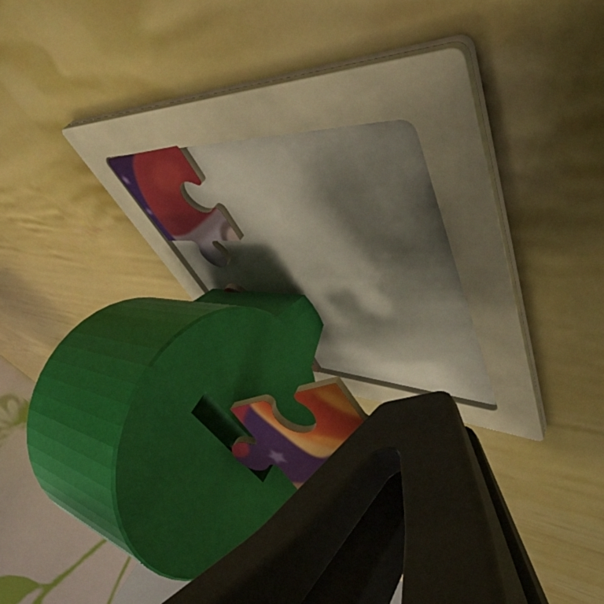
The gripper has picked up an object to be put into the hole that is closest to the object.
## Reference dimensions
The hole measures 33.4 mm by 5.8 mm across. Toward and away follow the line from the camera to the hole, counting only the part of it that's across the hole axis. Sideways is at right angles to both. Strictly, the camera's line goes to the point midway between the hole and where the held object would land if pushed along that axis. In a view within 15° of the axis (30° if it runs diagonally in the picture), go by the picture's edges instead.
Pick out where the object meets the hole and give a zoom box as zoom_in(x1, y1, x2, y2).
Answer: zoom_in(150, 330, 390, 570)
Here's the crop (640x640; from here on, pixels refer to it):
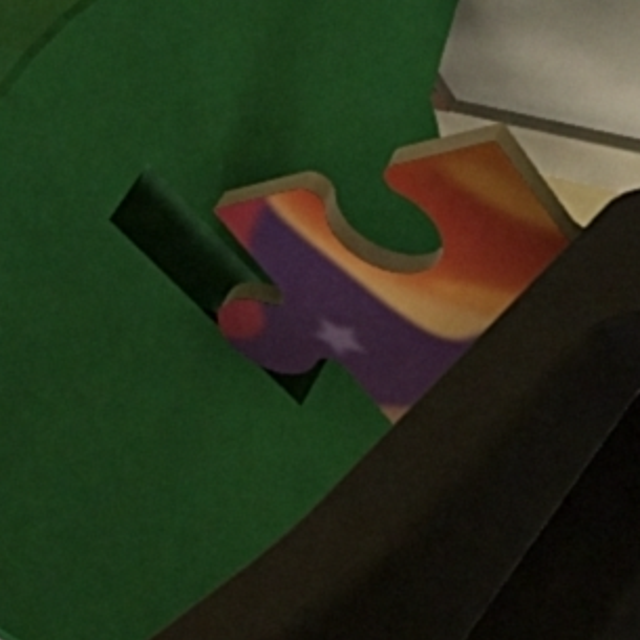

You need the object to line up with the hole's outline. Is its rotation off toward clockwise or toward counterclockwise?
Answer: It's off toward clockwise.

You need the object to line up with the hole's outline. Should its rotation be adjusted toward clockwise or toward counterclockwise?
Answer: It should be adjusted toward counterclockwise.

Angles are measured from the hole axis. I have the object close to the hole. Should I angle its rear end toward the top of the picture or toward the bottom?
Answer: Bottom

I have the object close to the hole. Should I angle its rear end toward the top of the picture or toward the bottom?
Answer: Bottom

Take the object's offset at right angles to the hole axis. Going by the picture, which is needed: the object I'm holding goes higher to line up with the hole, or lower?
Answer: higher

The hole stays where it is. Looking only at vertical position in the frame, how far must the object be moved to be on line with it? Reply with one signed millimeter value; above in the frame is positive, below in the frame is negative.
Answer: +3.3 mm

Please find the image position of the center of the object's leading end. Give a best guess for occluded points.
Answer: (234, 334)

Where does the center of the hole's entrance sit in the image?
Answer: (229, 292)

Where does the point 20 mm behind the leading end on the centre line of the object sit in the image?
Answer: (400, 307)

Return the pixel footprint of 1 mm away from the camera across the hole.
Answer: 7.5

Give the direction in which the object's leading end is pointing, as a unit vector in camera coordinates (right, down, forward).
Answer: [-0.76, 0.29, 0.58]

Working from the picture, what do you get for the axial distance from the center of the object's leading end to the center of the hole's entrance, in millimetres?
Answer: 1.5

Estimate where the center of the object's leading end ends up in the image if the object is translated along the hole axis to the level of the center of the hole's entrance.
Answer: (223, 330)
